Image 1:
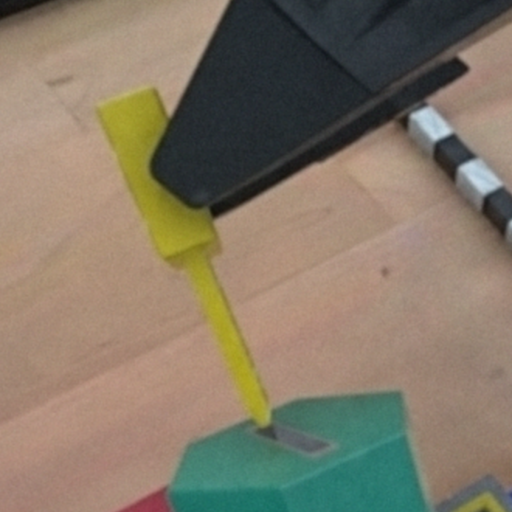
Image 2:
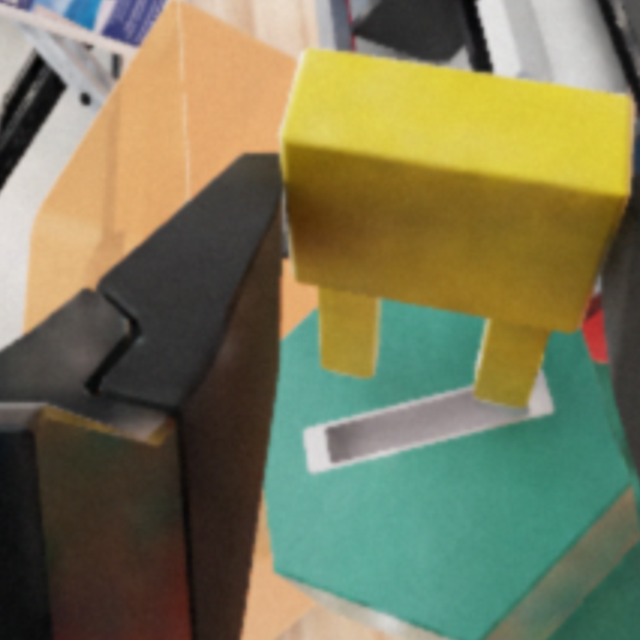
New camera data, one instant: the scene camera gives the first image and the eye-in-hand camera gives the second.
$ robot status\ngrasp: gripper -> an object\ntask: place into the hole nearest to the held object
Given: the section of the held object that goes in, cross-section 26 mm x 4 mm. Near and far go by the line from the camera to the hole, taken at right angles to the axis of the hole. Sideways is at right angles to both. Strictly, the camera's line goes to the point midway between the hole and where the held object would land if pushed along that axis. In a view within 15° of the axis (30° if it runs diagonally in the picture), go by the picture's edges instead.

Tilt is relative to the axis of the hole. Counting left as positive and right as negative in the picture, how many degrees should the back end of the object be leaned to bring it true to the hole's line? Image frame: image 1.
-5°
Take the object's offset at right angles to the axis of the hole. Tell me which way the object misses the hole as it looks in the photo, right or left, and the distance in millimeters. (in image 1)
Left, 3.3 millimeters
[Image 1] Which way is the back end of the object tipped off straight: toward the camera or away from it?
The back end is tipped away from the camera.
